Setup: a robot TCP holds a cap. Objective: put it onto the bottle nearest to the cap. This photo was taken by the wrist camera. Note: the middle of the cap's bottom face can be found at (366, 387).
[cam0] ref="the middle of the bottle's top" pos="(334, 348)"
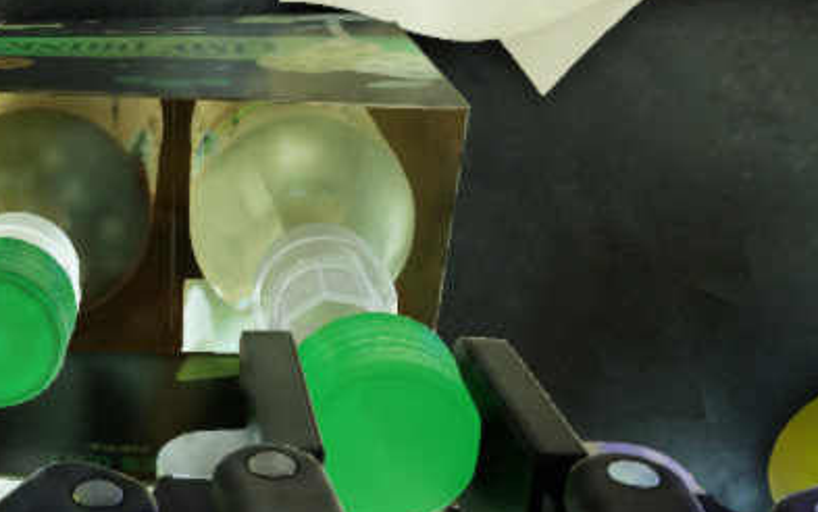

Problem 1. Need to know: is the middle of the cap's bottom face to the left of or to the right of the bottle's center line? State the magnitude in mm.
3.0 mm right
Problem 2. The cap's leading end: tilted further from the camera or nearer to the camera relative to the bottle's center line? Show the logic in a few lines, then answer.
If it were straight, the cap would be seen about 27° from end-on
It's seen about 29° from end-on
Its tail end leans 29 - 27 = 2° further from the camera, so its leading end points nearer to the camera
So: Nearer
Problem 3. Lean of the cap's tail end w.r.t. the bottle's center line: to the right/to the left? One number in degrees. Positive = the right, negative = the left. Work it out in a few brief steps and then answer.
Leading end at (366, 387)
10 mm back along its center line: (378, 421)
If it were straight, that would be at (376, 419)
The difference has a component of 0.9 px to the right
At about 7.46 px/mm, that's 0.9 / 7.46 = 0.1 mm
Its tail end leans asin(0.1 / 10) = 1° that way, so its leading end points to the left
So: +1
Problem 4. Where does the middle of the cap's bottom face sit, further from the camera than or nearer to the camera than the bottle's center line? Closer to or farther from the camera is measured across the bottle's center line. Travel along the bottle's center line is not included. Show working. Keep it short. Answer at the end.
Leading end at (366, 387), bottle at (334, 348)
Gap along the axis ≈ 21.6 mm
Pushed straight on, it lands at (348, 328)
Its miss has a component of 15.3 px nearer to the camera
Scale that way ≈ 5.66 px/mm
Offset = 15.3 / 5.66 = 2.7 mm
So: Nearer
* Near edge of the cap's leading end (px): (345, 311)
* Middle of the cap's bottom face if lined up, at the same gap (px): (351, 408)
